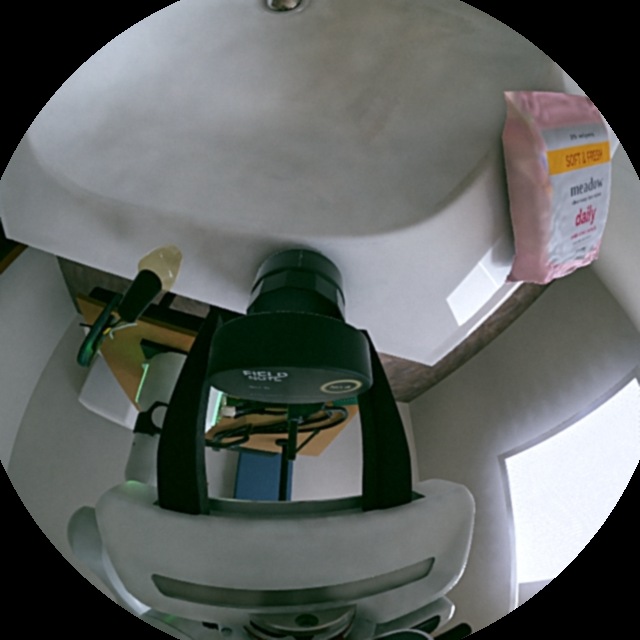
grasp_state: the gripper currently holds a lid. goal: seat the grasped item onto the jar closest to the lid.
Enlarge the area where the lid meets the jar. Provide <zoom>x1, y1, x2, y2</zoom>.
<zoom>130, 90, 460, 420</zoom>
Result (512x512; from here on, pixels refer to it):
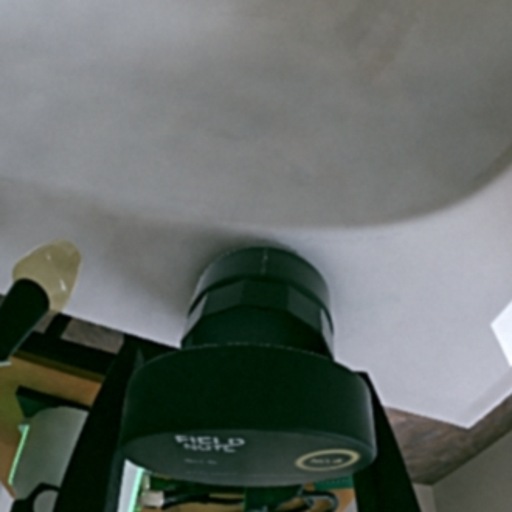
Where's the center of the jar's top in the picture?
(255, 366)
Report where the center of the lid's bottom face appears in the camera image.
(248, 403)
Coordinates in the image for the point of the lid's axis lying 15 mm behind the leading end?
(247, 451)
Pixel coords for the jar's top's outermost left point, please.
(179, 356)
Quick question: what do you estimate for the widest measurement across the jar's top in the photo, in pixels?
153 px
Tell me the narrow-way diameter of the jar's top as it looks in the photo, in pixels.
104 px
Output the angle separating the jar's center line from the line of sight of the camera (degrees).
48.3°
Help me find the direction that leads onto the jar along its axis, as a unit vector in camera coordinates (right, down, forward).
[0.02, -0.72, 0.69]
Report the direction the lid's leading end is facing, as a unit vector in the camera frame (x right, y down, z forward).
[-0.03, -0.88, 0.48]
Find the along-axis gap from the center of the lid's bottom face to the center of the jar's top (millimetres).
38.0 mm
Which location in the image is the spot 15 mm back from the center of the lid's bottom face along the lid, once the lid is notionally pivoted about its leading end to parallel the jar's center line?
(243, 446)
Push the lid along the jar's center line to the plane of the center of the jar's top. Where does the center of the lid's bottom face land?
(258, 321)
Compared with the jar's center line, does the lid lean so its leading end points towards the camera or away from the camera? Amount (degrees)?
Towards, 14.1°
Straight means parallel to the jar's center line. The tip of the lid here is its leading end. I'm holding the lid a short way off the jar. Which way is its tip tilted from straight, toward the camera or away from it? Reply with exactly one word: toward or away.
toward
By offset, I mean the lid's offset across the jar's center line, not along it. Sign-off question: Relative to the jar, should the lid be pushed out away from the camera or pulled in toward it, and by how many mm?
Out away from the camera, 25.3 mm
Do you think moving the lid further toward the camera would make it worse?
Yes
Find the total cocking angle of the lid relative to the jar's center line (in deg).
14.9°
